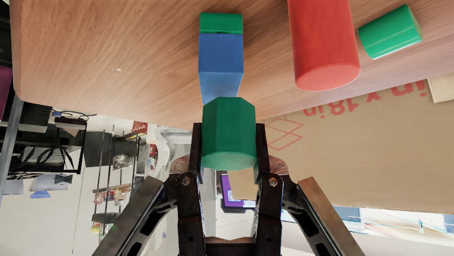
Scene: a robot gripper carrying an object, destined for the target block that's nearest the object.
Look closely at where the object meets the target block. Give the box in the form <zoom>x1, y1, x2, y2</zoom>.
<zoom>120, 10, 290, 180</zoom>
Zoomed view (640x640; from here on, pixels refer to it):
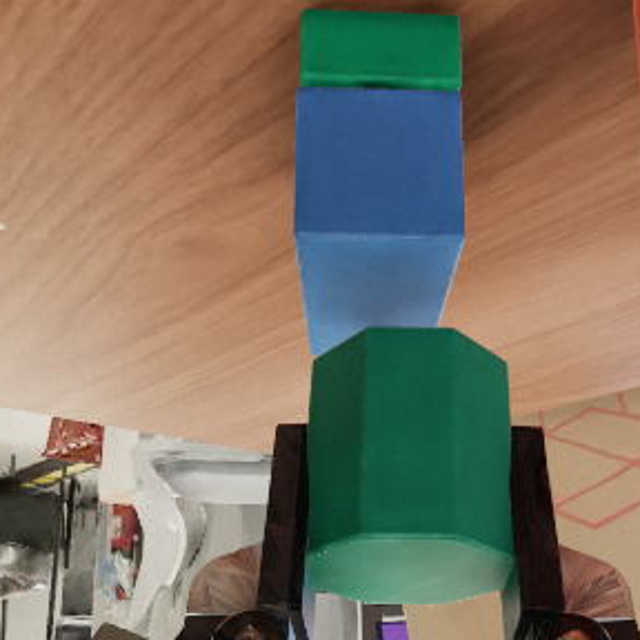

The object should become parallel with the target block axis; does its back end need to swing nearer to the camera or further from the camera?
further

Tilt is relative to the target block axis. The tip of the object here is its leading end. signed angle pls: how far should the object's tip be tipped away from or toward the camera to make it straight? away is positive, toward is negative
-14°

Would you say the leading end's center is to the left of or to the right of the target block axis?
right
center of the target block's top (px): [374, 308]
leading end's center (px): [409, 380]
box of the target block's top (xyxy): [292, 235, 467, 358]
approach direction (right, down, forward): [-0.01, -0.97, 0.23]
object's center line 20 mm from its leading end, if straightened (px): [410, 478]
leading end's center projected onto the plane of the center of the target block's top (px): [408, 308]
